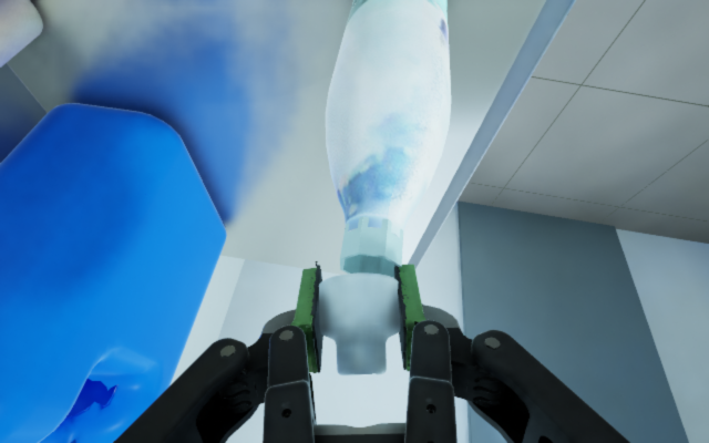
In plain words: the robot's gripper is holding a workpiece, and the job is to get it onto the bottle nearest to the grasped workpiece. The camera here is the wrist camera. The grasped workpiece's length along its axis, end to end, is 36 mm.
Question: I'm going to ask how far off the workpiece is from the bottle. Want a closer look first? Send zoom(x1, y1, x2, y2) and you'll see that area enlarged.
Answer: zoom(250, 220, 470, 440)
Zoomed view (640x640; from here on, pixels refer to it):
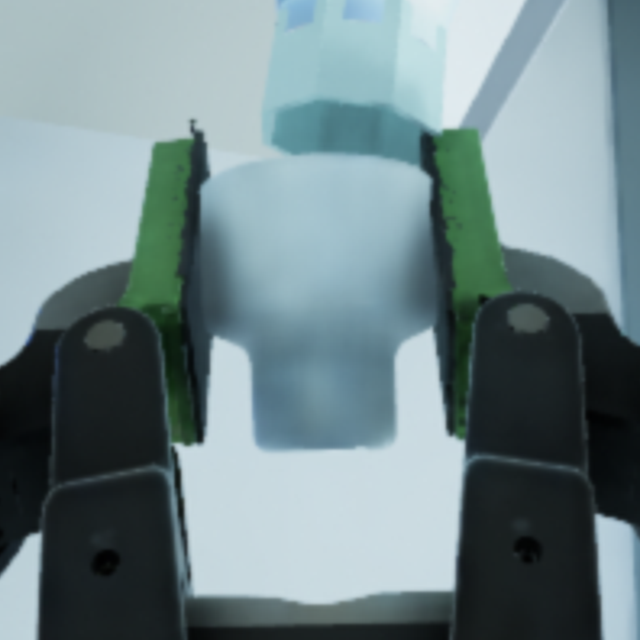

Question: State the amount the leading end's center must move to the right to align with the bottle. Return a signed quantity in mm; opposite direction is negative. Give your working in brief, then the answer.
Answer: Leading end at (316, 183), bottle at (348, 139)
Gap along the axis ≈ 9.3 mm
Pushed straight on, it lands at (323, 127)
Its miss has a component of 26.0 px to the left
Scale that way ≈ 6.49 px/mm
Offset = 26.0 / 6.49 = 4.0 mm
Answer: 4.0

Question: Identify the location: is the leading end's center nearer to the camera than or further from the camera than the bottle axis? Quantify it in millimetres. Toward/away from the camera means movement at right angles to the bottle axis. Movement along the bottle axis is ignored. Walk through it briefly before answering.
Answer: Leading end at (316, 183), bottle at (348, 139)
Gap along the axis ≈ 9.3 mm
Pushed straight on, it lands at (323, 127)
Its miss has a component of 8.9 px nearer to the camera
Scale that way ≈ 2.84 px/mm
Offset = 8.9 / 2.84 = 3.1 mm
Answer: nearer, 3.1 mm

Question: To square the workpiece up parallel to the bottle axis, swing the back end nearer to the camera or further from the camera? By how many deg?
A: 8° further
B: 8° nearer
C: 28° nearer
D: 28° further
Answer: B

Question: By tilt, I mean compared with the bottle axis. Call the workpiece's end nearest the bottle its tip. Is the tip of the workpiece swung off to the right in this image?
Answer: No.

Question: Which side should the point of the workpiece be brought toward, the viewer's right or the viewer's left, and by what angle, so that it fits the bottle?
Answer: The viewer's right, 9°

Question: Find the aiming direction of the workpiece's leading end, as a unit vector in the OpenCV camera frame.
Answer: [-0.03, -0.91, 0.42]

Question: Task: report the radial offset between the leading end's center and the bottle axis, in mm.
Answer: 5.1 mm
